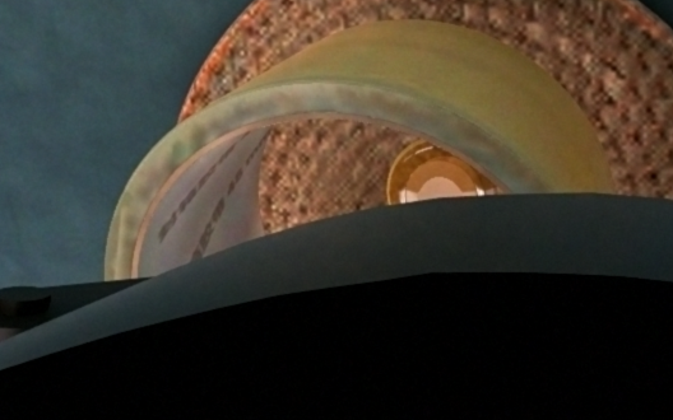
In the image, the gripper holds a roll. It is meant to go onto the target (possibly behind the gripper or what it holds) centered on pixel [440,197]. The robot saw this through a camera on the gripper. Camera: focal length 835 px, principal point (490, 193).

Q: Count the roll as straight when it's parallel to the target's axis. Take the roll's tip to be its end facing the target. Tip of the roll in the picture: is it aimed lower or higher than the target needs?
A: higher
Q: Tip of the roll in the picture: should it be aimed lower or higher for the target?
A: lower
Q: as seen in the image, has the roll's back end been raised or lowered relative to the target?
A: it's been lowered.
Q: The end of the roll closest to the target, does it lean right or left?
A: It leans left.
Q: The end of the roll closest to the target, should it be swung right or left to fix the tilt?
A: It should be swung right.
